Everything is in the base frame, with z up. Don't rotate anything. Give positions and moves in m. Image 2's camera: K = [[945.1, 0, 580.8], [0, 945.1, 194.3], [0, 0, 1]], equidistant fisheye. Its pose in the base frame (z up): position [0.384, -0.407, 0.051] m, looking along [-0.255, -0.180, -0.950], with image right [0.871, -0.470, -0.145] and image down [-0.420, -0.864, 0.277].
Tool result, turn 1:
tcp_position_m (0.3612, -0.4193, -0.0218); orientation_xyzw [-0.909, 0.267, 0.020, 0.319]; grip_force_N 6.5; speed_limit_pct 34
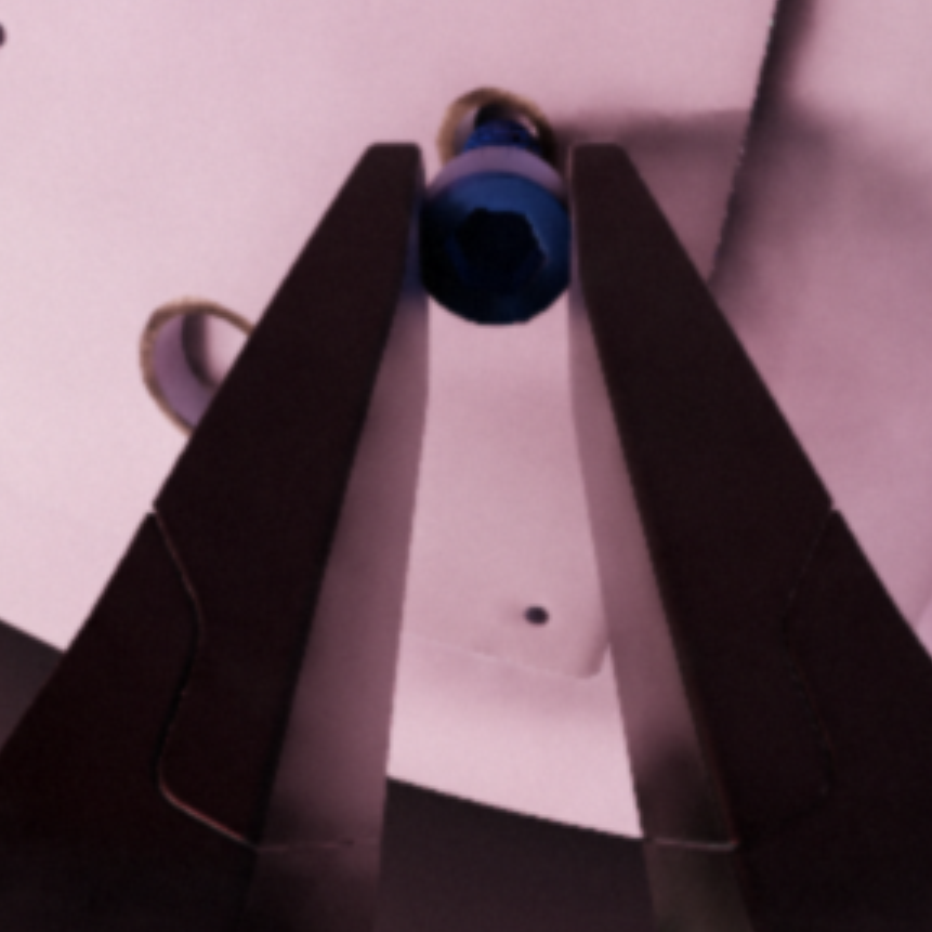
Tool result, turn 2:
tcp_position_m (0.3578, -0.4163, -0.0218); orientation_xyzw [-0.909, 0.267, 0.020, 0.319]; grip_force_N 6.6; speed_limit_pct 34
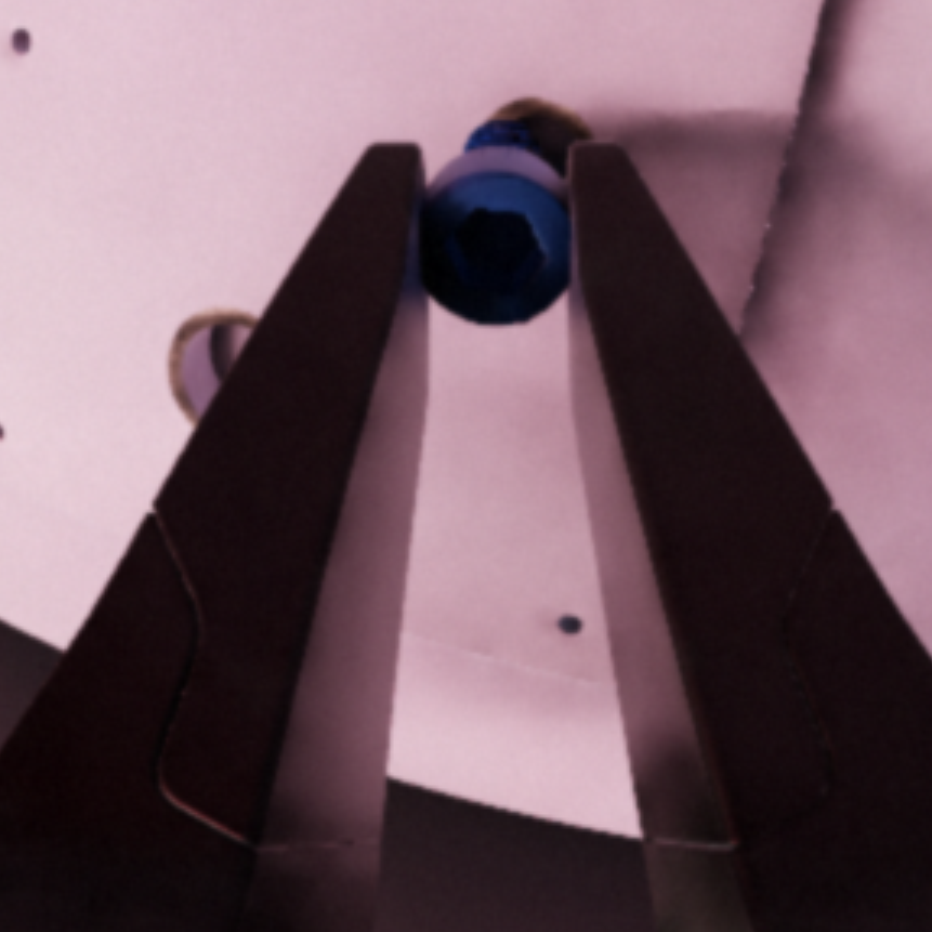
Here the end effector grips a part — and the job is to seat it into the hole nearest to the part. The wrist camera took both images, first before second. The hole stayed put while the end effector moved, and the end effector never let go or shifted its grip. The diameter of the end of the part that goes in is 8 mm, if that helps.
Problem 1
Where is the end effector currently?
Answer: (0.3578, -0.4163, -0.0218)
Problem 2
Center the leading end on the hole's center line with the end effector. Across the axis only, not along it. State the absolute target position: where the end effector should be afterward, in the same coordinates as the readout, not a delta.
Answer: (0.3605, -0.4184, -0.0218)
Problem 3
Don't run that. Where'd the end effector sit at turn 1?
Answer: (0.3612, -0.4193, -0.0218)
